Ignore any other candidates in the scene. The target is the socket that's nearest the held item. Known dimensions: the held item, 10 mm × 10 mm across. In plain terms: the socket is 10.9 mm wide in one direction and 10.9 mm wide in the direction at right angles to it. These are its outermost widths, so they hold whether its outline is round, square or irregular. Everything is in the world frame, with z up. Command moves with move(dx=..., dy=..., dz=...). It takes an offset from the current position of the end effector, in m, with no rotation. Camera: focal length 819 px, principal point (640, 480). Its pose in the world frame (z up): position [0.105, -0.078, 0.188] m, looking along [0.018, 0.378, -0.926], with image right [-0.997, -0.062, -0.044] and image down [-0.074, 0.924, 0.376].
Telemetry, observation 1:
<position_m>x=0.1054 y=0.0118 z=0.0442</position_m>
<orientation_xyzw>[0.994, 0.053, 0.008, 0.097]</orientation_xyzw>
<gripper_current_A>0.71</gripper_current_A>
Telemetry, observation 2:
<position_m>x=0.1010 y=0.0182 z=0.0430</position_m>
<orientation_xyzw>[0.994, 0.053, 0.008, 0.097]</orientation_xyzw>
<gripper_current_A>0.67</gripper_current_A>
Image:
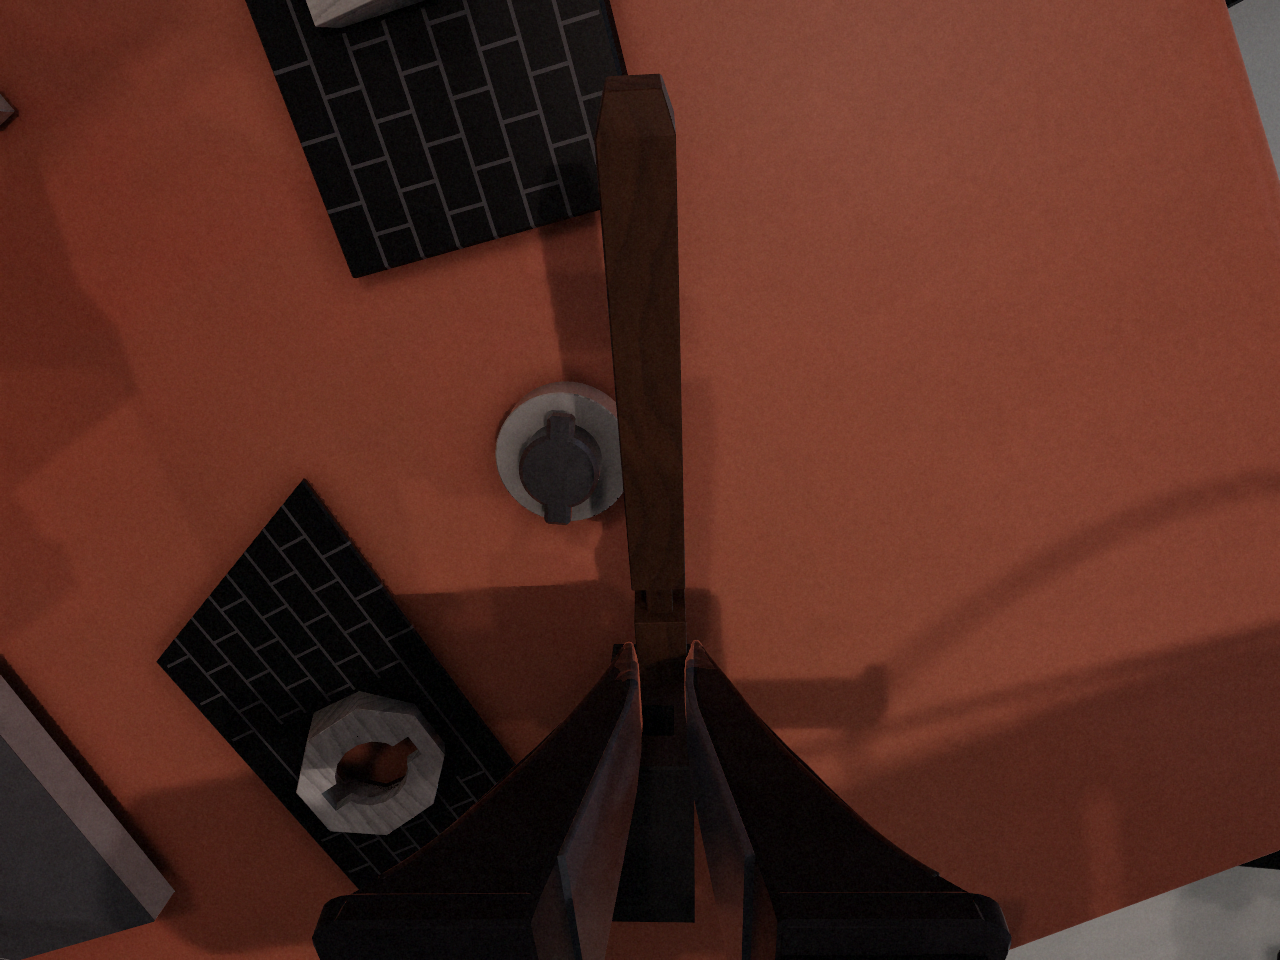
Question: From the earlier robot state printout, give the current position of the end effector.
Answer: x=0.1010 y=0.0182 z=0.0430
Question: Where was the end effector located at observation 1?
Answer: x=0.1054 y=0.0118 z=0.0442
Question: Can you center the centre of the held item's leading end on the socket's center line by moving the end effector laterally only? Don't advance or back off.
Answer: move(dx=0.0034, dy=0.0003, dz=-0.0092)
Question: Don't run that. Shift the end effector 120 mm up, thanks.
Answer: move(dx=0.0000, dy=0.0000, dz=0.1200)
